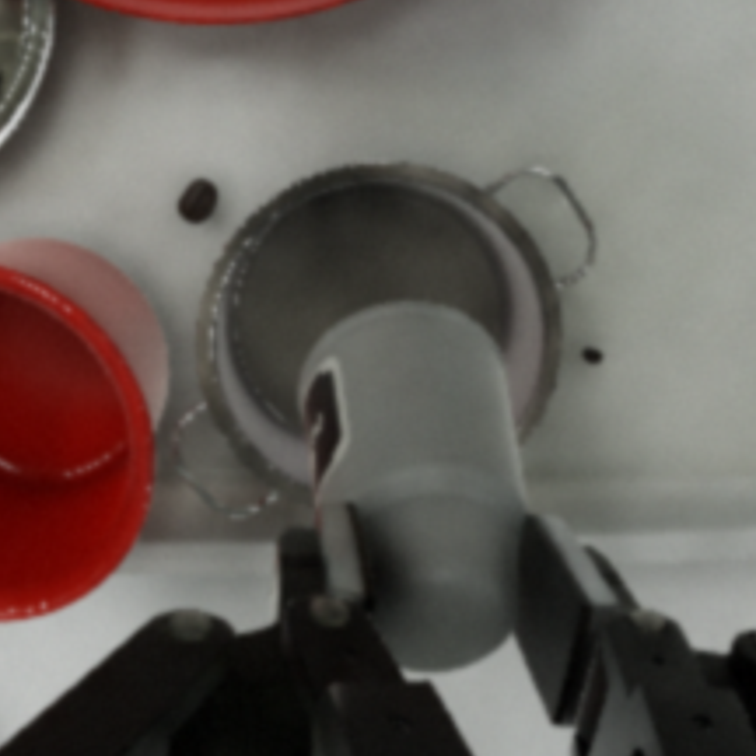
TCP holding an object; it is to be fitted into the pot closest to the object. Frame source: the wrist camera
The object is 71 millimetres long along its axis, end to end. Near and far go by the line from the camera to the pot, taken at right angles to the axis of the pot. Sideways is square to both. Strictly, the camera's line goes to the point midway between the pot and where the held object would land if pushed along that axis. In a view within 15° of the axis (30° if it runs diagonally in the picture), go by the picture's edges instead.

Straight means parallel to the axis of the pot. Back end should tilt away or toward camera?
toward
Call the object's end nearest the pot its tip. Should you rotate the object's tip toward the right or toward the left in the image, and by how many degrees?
Toward the left, 9°
